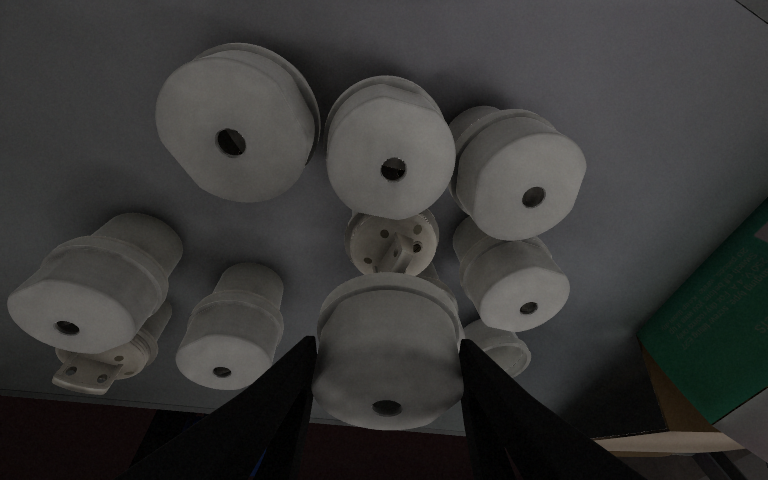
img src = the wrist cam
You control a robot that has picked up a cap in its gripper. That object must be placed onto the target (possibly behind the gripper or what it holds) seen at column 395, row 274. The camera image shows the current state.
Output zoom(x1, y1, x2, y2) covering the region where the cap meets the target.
zoom(330, 180, 550, 400)
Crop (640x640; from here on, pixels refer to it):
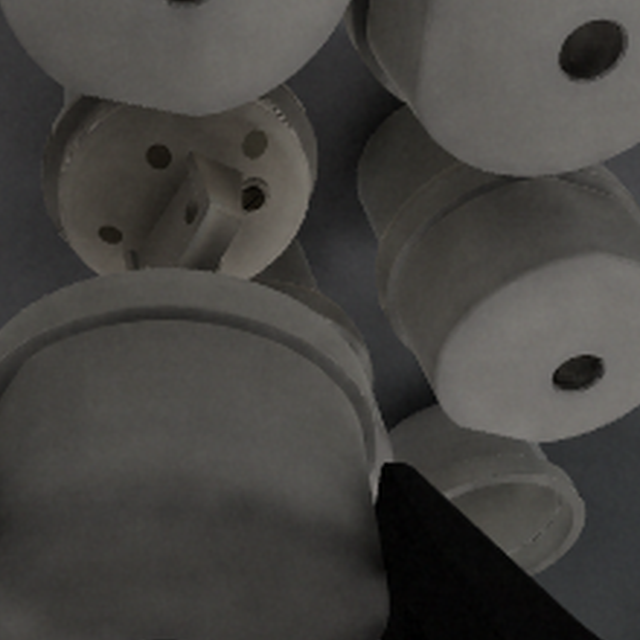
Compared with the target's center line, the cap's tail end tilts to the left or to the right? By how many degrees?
Left, 7°
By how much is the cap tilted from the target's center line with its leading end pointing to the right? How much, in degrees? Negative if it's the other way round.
7
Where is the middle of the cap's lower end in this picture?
(169, 418)
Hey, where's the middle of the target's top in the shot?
(189, 276)
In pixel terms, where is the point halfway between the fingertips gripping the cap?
(167, 500)
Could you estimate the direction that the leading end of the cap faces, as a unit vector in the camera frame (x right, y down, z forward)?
[0.02, -0.57, 0.82]
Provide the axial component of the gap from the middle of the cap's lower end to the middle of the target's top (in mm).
26.8 mm
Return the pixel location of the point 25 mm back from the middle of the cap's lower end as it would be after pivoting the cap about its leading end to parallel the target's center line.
(195, 603)
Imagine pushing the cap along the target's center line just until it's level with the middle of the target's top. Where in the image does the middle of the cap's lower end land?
(149, 280)
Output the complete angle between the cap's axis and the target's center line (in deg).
7°
